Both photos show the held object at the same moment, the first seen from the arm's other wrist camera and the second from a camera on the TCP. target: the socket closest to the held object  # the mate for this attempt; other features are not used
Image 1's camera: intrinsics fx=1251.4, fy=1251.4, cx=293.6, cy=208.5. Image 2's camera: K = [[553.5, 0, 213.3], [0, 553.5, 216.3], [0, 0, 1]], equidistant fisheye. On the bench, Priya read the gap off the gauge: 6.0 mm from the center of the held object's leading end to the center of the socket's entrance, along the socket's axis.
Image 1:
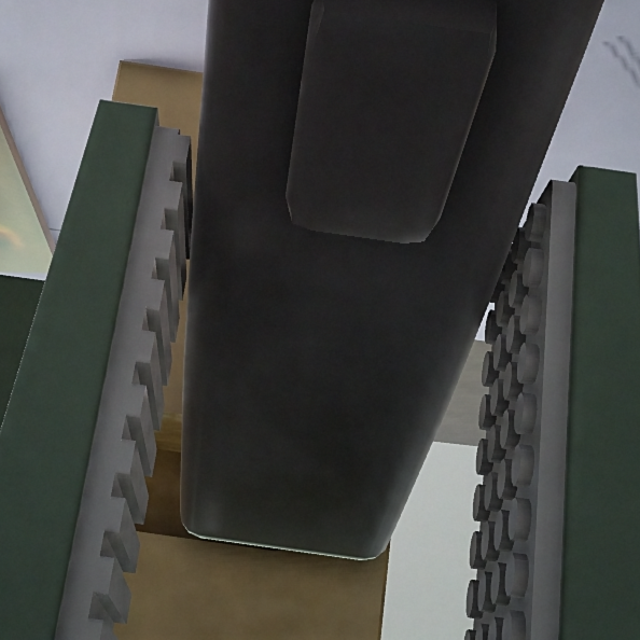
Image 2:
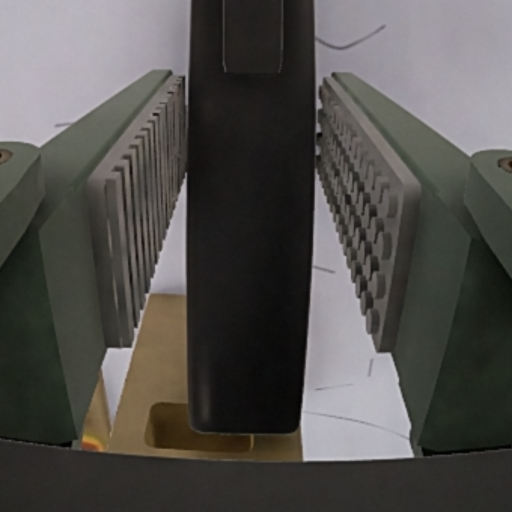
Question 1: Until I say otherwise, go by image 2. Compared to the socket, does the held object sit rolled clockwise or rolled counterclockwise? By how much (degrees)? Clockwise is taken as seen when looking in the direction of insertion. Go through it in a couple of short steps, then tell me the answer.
Across its leading end, its midline runs from [191, 416] to [297, 419]
Matched to the socket, that would run from [191, 416] to [297, 419]
So it's rolled about 0°
=> 0°
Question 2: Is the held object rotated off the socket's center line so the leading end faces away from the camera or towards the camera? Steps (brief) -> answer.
If it were straight, the held object would be seen about 43° from end-on
It's seen about 55° from end-on
Its tail end leans 55 - 43 = 12° away from the camera, so its leading end points towards the camera
=> Towards
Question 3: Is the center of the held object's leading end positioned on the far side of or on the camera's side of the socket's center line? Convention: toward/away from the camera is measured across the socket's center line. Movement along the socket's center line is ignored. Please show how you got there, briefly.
Leading end at [244, 418], socket at [199, 426]
Gap along the axis ≈ 6.0 mm
Pushed straight in, it lands at [243, 433]
Its miss has a component of 5.4 px towards the camera
Scale that way ≈ 2.65 px/mm
Offset = 5.4 / 2.65 = 2.0 mm
=> Camera's side
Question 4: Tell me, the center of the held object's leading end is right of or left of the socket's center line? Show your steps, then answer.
Leading end at [244, 418], socket at [199, 426]
Gap along the axis ≈ 6.0 mm
Pushed straight in, it lands at [243, 433]
Its miss has a component of 43.9 px right
Scale that way ≈ 3.63 px/mm
Offset = 43.9 / 3.63 = 12.1 mm
=> Right
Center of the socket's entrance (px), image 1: [204, 477]
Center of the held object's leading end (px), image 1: [287, 494]
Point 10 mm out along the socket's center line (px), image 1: [204, 466]
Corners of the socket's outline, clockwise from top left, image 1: [114, 404], [311, 432], [296, 554], [92, 525]
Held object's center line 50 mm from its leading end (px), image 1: [322, 330]
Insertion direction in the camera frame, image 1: [-0.07, 0.36, 0.93]
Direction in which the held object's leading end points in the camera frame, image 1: [-0.08, 0.55, 0.83]
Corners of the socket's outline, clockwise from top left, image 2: [151, 401], [253, 406], [253, 453], [142, 446]
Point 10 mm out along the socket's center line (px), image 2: [199, 402]
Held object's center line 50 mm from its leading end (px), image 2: [249, 239]
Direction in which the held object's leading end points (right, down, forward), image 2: [0.00, 0.97, 0.25]
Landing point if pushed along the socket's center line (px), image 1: [284, 500]
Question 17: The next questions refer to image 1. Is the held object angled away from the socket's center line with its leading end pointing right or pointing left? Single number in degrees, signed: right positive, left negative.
-1
